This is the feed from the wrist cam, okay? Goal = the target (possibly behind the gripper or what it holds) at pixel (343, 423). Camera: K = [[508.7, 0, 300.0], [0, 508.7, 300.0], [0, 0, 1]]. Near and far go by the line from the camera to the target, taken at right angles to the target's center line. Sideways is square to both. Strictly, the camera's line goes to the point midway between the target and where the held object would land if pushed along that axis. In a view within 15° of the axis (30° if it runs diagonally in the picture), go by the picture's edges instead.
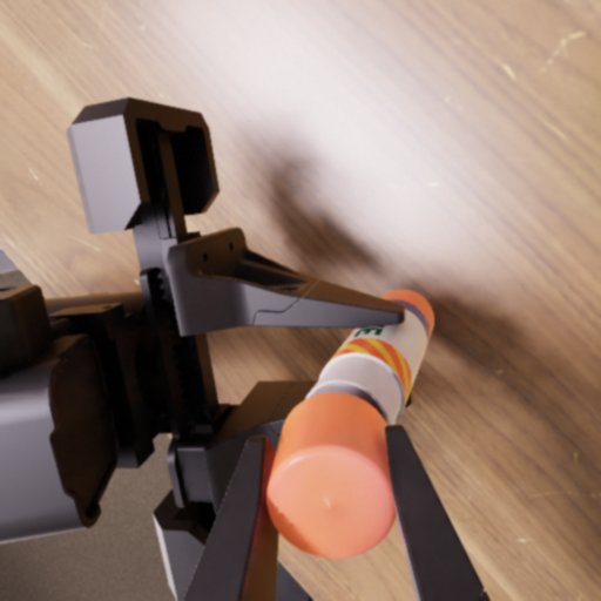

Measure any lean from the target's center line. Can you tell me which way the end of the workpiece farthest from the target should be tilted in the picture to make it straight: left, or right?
Left
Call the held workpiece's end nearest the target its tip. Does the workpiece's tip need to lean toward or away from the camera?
It needs to lean toward the camera.
